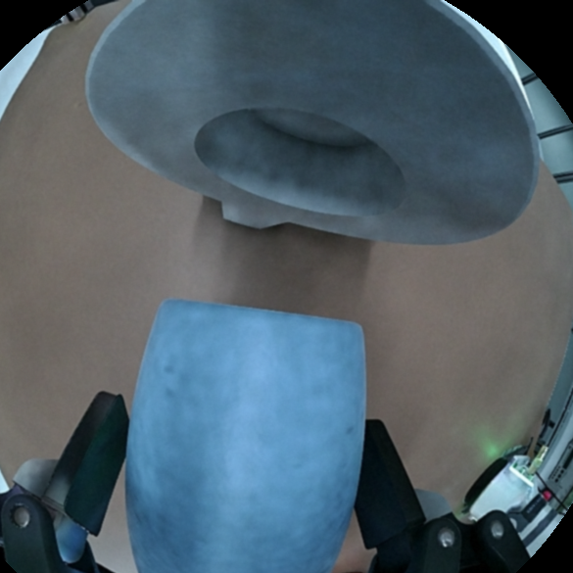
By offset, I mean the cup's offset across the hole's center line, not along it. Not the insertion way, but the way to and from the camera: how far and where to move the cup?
13.6 mm farther from the camera
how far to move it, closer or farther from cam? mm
farther, 13.6 mm
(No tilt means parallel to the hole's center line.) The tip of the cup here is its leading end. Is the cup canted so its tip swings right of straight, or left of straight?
Left
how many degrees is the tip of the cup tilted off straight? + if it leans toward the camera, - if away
-8°
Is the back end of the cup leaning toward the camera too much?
Yes
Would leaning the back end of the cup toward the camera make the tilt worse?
Yes
